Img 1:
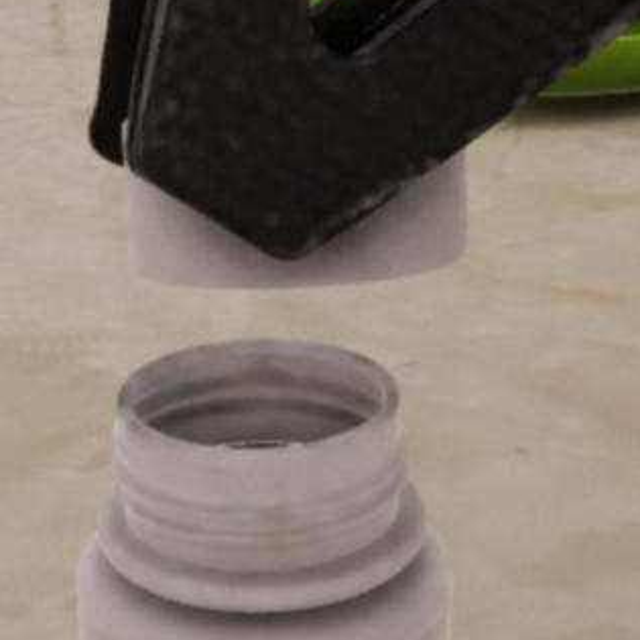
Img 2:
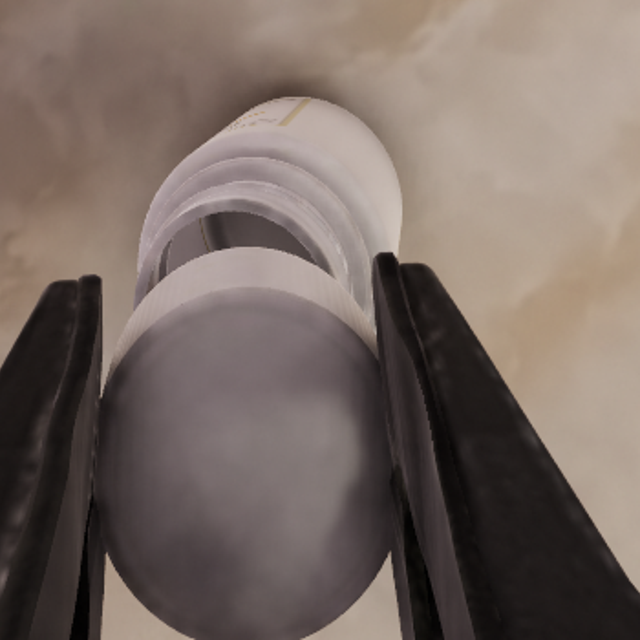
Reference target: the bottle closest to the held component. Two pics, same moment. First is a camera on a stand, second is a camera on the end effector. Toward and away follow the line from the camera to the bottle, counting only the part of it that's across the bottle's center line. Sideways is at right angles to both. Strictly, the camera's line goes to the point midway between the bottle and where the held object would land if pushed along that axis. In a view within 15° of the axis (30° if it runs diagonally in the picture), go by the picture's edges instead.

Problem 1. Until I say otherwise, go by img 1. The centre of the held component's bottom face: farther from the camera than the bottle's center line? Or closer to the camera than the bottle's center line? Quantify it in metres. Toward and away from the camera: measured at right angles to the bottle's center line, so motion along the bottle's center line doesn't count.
Farther, 0.0040 m
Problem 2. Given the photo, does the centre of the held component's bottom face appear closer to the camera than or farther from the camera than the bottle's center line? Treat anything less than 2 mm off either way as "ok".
Farther
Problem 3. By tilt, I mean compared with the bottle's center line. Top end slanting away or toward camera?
away
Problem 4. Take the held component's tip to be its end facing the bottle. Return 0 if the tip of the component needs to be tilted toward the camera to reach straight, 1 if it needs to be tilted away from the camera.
1
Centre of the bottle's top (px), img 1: (257, 390)
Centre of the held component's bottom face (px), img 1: (297, 259)
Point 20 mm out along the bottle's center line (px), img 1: (250, 165)
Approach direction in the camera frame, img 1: [0.06, 0.89, 0.45]
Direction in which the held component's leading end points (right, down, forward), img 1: [0.07, 0.96, 0.27]
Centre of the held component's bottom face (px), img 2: (248, 400)
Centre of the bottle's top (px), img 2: (235, 315)
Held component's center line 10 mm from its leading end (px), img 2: (248, 449)
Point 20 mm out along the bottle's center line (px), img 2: (192, 391)
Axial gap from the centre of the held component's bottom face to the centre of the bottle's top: 0.0103 m
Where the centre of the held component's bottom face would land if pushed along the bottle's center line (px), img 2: (265, 359)
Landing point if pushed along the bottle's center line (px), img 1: (299, 371)
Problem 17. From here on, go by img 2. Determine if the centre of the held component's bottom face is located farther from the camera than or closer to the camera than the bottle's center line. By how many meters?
Farther, 0.0021 m
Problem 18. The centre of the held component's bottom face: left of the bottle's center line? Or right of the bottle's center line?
Right
